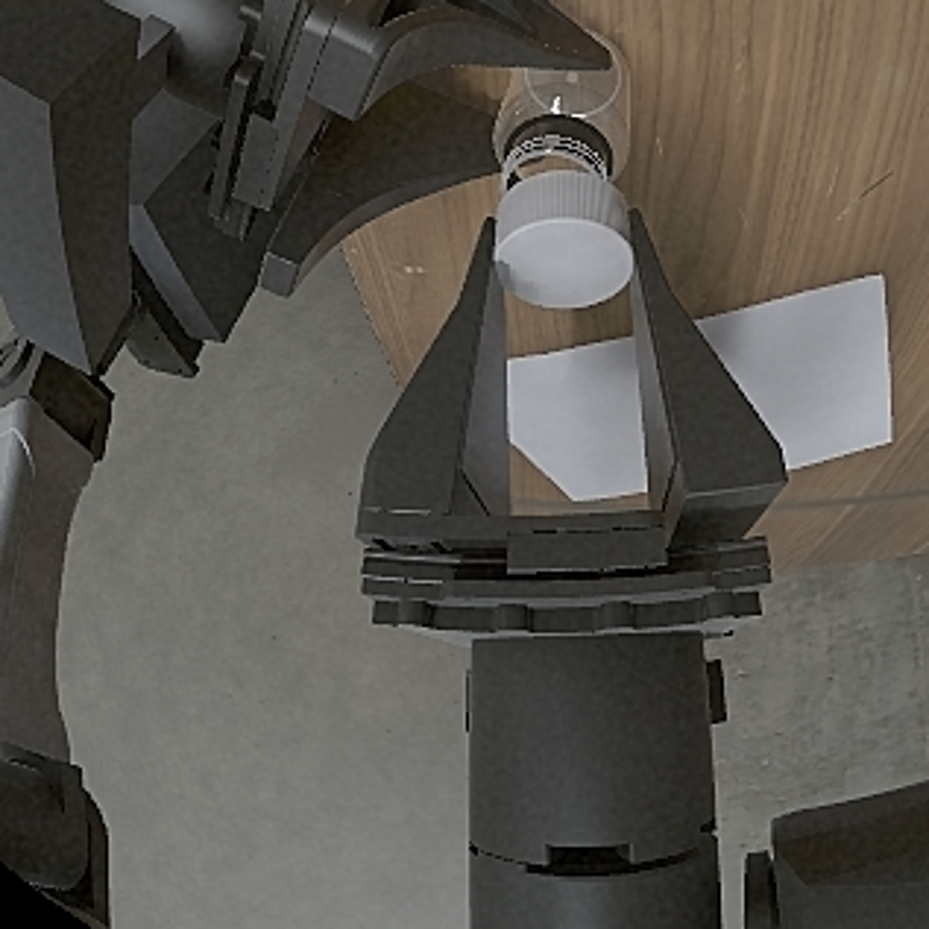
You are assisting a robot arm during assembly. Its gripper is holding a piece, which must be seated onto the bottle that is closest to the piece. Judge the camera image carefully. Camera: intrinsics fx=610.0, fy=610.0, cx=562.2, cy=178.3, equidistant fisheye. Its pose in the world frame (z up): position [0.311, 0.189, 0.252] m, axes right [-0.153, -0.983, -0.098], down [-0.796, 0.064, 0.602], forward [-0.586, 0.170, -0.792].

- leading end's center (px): [560, 216]
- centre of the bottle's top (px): [552, 194]
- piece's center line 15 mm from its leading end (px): [560, 258]
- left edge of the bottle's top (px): [499, 185]
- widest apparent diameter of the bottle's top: 107 px
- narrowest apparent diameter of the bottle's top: 83 px
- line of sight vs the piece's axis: 46 degrees
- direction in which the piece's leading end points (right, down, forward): [-0.01, -0.68, 0.74]
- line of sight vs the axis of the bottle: 39 degrees
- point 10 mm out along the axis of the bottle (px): [548, 215]
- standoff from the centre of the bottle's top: 17.3 mm
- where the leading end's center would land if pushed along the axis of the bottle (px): [566, 179]
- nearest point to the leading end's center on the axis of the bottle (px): [545, 232]
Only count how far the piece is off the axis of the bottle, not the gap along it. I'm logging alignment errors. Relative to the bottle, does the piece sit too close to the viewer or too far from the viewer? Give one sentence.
It sits too close to the viewer.
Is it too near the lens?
Yes
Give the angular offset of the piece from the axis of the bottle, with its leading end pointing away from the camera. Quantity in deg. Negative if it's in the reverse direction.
-5
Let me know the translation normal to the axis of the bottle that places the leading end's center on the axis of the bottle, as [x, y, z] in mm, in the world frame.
[-5.5, 5.2, 0.0]
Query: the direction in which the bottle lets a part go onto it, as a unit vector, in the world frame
[0.00, 0.00, -1.00]
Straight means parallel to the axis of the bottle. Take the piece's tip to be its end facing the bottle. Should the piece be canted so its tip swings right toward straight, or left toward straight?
Right
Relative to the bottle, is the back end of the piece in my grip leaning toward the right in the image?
Yes
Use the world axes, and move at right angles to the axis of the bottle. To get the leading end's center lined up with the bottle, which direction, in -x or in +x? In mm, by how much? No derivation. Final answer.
-x, 5.5 mm
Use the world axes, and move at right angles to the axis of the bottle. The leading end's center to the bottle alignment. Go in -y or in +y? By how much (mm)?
+y, 5.2 mm
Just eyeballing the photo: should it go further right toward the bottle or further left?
It should go further left.
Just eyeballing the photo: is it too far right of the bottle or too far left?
It's too far right.
